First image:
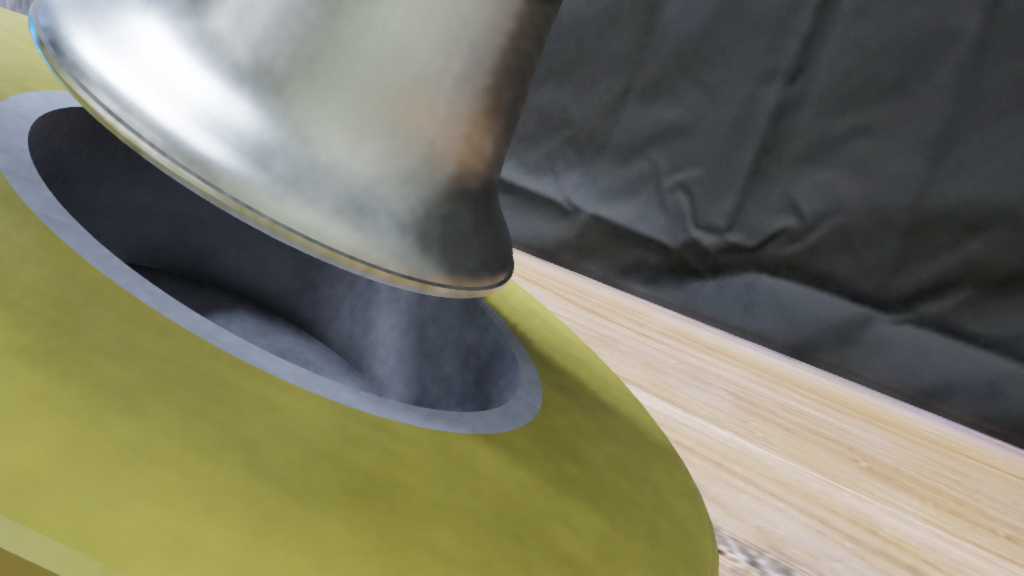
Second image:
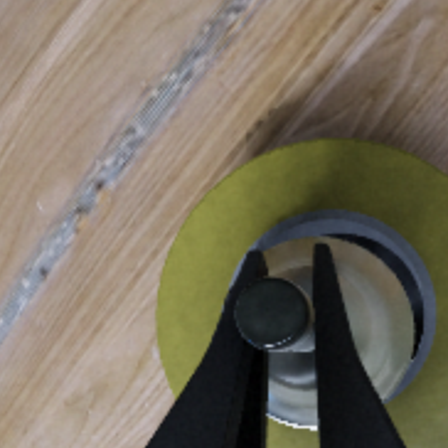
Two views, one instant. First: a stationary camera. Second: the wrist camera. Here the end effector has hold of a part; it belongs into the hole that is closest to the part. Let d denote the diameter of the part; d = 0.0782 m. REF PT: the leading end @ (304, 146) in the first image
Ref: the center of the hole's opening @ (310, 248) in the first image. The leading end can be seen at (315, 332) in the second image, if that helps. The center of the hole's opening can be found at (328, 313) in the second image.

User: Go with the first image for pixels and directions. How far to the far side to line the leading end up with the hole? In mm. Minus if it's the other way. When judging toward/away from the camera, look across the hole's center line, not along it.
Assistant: -2.6

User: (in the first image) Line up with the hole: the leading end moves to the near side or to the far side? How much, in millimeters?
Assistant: near side, 2.6 mm

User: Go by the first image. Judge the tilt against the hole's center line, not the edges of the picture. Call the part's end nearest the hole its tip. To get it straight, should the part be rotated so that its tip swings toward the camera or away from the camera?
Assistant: Toward the camera

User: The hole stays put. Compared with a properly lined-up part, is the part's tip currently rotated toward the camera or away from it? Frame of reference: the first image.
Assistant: The tip is rotated 5.4° away from the camera.

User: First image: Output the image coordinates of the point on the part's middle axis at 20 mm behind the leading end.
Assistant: (367, 36)

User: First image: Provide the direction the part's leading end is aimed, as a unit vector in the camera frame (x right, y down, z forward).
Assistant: [-0.56, 0.78, 0.29]

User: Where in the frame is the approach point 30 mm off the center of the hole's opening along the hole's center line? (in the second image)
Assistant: (316, 308)

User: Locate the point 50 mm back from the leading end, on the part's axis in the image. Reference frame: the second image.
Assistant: (304, 328)

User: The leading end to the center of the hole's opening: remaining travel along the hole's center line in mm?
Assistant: 13.6 mm

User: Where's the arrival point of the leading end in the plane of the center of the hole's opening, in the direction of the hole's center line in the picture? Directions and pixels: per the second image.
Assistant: (321, 333)

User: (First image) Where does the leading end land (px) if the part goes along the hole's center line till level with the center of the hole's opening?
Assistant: (264, 217)

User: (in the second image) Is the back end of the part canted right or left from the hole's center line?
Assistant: right
